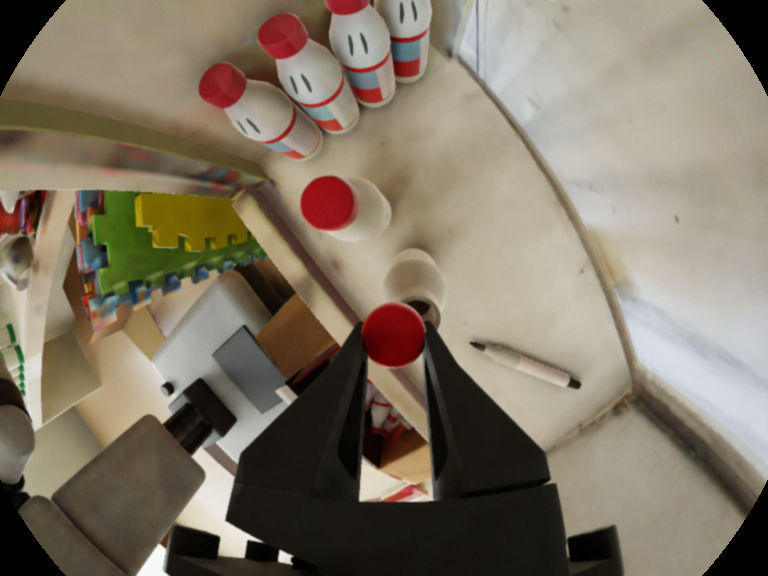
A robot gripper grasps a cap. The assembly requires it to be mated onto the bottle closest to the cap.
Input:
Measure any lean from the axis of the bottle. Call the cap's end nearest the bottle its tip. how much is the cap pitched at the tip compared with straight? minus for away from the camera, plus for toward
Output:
-13°

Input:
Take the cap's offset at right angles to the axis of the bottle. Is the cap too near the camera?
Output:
No

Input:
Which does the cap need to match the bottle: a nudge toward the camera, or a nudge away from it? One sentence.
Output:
It needs a nudge toward the camera.

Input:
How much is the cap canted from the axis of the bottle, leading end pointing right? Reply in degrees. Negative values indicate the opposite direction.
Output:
-1

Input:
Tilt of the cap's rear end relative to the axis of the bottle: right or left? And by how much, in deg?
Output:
1° right
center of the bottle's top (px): (416, 318)
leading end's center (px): (394, 331)
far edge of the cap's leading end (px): (393, 361)
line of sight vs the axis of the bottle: 18°
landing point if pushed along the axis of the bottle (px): (395, 324)
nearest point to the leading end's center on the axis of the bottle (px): (417, 326)
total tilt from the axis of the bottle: 13°
